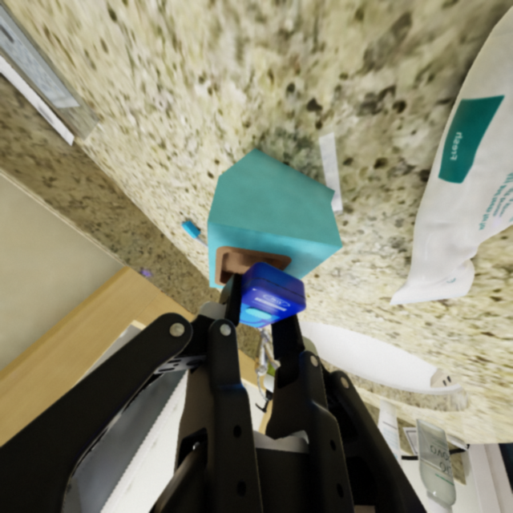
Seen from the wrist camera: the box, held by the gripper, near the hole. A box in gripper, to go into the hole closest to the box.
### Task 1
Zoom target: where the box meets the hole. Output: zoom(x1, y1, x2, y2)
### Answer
zoom(150, 170, 340, 360)
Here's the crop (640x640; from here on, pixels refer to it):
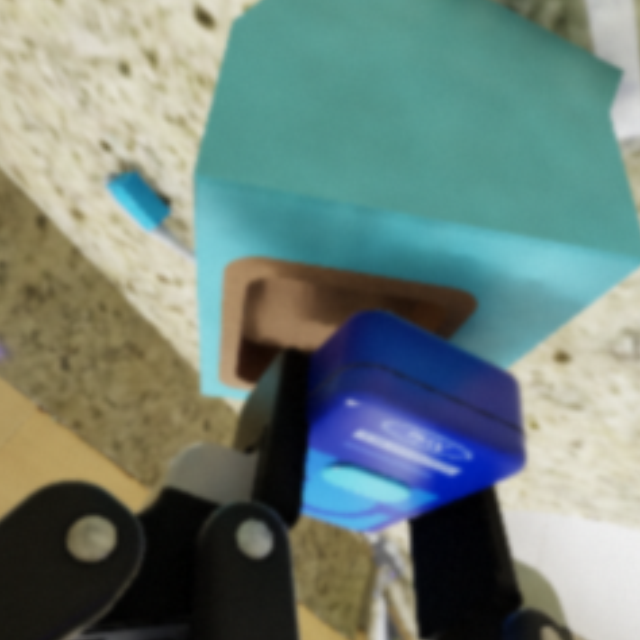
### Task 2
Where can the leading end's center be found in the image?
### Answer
(372, 398)
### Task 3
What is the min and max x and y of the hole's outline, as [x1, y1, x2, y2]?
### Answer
[234, 272, 456, 399]
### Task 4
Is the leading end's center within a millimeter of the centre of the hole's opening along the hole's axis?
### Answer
No
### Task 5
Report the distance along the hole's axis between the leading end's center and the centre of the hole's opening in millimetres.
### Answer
10.9 mm
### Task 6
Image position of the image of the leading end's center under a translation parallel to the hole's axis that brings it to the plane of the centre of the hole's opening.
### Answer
(374, 352)
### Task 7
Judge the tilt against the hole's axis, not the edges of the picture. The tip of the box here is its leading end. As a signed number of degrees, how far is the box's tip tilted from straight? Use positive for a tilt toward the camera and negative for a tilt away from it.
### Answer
-12°
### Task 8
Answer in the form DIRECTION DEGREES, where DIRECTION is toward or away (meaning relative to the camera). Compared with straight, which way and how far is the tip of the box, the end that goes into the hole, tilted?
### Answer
away 12
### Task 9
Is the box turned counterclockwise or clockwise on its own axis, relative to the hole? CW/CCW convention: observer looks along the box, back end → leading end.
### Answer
Clockwise
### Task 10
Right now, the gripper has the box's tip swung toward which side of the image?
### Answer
Right
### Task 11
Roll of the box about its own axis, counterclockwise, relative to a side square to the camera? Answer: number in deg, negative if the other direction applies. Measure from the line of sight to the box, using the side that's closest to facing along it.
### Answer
-29
